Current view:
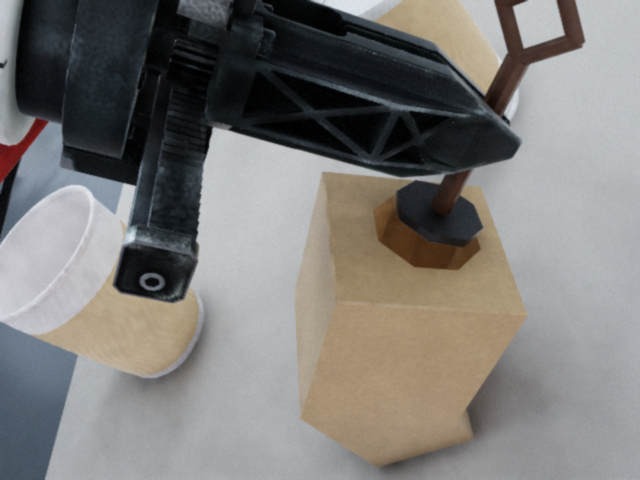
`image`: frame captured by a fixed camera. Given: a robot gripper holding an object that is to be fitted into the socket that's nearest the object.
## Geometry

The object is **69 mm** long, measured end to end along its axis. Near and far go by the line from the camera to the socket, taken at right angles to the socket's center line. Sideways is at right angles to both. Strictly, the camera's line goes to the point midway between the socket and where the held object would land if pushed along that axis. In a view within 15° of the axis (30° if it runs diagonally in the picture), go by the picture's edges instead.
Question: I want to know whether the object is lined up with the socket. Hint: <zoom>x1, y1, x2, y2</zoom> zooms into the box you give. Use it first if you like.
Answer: <zoom>250, 0, 640, 390</zoom>
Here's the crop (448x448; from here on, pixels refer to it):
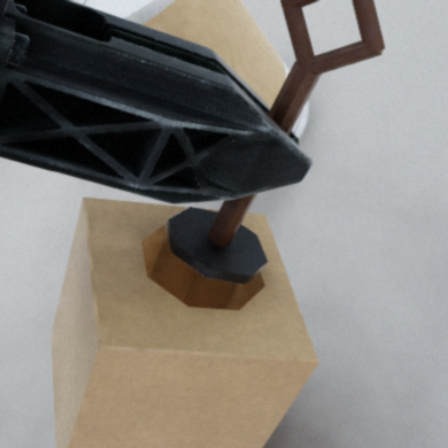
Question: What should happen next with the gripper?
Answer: Tilt the object's back end 4 deg left and 6 deg to the near side, pivoting on its leading end. Then guide it straight in.
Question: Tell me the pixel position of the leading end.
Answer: [213, 248]
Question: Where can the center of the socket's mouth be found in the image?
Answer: [202, 263]
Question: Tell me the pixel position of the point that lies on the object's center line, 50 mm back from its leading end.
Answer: [311, 61]
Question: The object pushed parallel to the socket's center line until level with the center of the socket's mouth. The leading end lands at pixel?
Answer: [208, 260]
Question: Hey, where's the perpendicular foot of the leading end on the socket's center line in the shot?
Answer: [207, 251]
